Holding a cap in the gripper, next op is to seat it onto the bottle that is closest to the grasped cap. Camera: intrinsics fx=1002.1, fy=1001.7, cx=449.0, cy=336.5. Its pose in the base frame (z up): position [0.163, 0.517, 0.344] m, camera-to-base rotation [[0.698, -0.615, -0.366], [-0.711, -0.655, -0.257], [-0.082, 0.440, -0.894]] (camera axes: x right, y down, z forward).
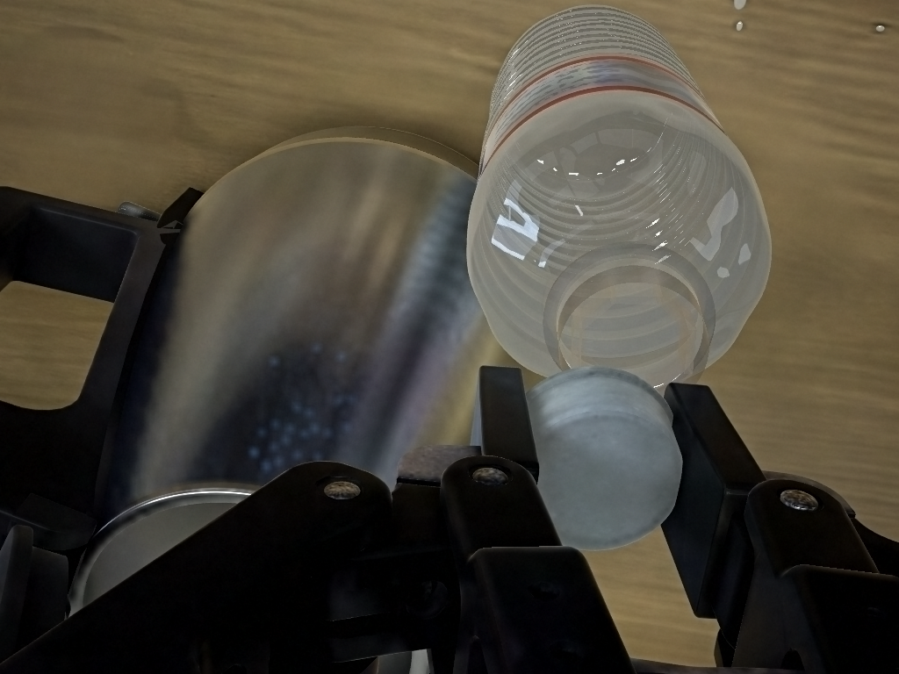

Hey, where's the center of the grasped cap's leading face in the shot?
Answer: (589, 443)

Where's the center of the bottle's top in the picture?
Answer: (633, 351)

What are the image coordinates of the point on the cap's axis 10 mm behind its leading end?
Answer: (597, 476)

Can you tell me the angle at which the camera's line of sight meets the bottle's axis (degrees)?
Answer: 27°

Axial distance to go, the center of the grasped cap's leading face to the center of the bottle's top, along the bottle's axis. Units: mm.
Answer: 11.1 mm

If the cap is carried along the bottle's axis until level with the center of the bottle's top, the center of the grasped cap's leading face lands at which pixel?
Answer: (586, 409)

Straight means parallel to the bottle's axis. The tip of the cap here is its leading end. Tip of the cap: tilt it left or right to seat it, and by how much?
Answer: Right by 5°

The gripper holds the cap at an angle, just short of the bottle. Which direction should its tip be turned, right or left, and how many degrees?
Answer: Right, 5 degrees

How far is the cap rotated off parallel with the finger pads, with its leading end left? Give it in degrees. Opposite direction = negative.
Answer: 0

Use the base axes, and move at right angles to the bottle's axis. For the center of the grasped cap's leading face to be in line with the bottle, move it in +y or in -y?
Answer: +y

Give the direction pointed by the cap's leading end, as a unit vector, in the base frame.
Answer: [-0.08, 0.04, -1.00]

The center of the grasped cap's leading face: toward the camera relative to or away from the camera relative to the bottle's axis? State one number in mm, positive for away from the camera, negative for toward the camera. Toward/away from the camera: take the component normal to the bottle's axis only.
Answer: +10.3

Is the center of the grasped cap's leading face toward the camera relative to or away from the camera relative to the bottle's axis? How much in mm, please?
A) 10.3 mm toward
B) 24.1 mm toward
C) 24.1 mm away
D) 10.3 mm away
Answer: D

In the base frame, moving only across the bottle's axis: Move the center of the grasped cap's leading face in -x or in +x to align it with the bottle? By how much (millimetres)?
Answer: +x, 13.5 mm

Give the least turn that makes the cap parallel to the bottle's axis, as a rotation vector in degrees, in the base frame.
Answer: [-3, -5, 0]

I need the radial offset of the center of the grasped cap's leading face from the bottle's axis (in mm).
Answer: 13.8 mm
